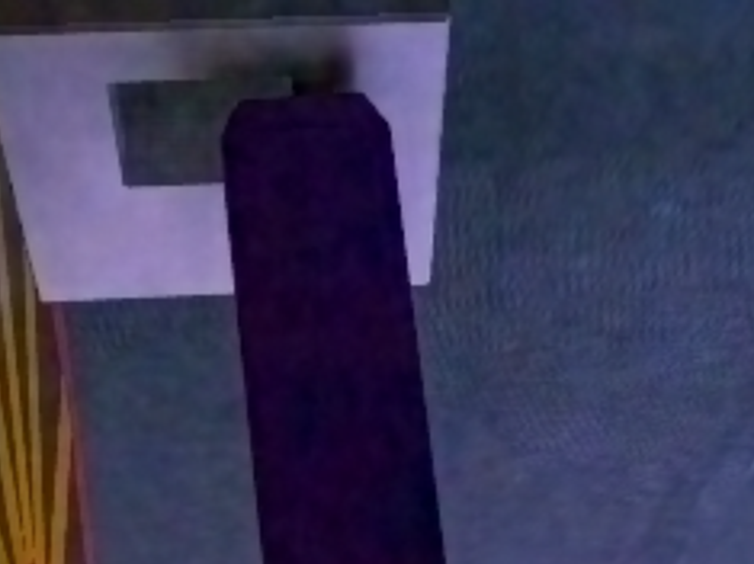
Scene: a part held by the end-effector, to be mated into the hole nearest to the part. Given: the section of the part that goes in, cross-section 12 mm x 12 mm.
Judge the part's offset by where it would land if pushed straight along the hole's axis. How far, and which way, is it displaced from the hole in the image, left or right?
7 mm right

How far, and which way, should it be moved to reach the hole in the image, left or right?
7 mm left

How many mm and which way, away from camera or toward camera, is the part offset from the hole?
4 mm toward the camera.

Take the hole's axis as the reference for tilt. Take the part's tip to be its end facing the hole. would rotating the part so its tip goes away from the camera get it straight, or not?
no

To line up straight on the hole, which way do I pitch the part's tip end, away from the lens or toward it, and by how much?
Toward the lens, 1.8°
